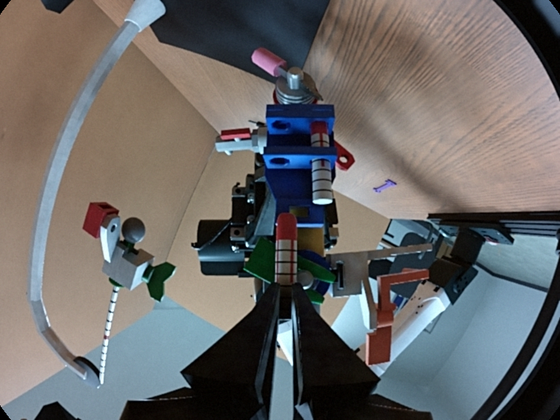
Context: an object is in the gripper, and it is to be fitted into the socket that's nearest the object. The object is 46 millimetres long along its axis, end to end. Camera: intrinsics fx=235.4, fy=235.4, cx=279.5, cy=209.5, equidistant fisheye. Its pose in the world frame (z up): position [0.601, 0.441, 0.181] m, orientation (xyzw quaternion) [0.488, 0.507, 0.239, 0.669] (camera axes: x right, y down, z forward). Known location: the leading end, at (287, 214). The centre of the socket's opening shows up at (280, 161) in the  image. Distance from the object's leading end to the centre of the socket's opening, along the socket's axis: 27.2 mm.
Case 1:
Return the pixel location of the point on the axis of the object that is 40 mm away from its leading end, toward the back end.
(285, 304)

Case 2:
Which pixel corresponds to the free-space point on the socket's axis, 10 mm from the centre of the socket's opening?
(279, 180)

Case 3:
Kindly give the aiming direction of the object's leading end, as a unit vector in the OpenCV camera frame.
[0.02, -0.97, 0.26]

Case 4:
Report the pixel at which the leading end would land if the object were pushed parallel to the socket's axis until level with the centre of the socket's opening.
(287, 158)

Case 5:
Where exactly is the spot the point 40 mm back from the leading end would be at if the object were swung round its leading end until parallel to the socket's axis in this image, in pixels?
(285, 303)

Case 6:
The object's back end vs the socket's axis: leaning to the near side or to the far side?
near side

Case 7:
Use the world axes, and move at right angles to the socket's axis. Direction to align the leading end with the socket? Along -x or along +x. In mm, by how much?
+x, 3 mm

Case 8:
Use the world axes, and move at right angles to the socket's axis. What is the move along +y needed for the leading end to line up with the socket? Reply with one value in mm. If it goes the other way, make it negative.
-4

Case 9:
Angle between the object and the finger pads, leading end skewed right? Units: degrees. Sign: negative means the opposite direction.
0.0

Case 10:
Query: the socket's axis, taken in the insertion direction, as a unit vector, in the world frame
[0.00, -0.46, -0.89]

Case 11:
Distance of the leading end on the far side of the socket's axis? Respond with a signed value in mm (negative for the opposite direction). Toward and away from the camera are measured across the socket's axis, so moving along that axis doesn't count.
-4

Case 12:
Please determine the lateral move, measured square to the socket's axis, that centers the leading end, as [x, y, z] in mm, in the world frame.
[2.8, -4.4, 2.3]

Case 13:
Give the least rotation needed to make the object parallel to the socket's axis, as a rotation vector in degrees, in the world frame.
[1, 4, -2]
